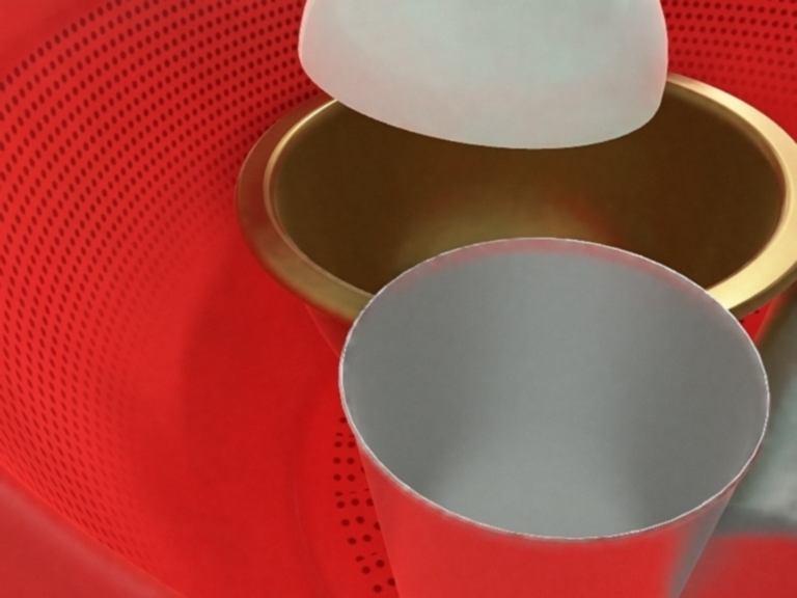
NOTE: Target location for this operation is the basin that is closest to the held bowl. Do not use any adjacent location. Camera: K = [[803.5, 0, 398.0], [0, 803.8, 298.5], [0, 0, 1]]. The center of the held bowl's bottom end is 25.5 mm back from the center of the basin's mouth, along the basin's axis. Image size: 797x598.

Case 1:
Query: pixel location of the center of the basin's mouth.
(517, 159)
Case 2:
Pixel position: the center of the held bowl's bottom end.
(478, 66)
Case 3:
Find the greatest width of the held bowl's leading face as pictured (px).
364
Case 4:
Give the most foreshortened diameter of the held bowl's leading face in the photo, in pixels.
135
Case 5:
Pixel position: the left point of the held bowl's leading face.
(302, 41)
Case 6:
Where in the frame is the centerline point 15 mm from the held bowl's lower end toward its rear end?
(485, 23)
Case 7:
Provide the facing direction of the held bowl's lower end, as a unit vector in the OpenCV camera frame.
[-0.10, 0.79, 0.61]
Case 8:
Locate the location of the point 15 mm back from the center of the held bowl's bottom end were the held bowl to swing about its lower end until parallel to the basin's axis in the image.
(479, 23)
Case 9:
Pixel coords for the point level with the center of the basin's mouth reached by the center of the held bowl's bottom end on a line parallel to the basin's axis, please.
(478, 132)
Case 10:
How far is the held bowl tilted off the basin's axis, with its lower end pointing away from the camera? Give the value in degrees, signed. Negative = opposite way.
-2
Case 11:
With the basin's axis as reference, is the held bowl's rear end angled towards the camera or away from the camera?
Away
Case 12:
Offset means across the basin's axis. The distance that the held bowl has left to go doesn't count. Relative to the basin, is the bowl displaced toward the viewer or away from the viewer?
Away from the viewer
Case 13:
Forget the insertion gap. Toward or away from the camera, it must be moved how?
Toward the camera
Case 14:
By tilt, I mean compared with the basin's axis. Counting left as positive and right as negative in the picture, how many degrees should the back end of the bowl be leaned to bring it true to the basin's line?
9°
